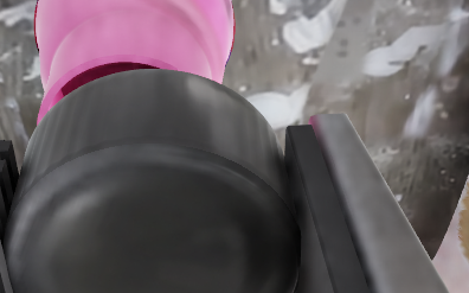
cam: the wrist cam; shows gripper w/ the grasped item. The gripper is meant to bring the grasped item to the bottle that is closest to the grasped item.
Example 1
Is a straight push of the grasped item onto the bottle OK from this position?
No. Move the grasped item 4.2 mm to the left and 1.8 mm further from the camera. Then slide it straight on.
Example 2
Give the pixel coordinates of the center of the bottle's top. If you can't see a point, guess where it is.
(126,135)
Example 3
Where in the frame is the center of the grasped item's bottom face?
(153,183)
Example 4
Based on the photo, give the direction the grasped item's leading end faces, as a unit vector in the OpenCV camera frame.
[0.03, -0.54, 0.84]
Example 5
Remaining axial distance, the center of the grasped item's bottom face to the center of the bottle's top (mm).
14.3 mm
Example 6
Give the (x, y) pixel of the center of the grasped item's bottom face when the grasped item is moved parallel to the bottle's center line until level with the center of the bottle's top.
(154,127)
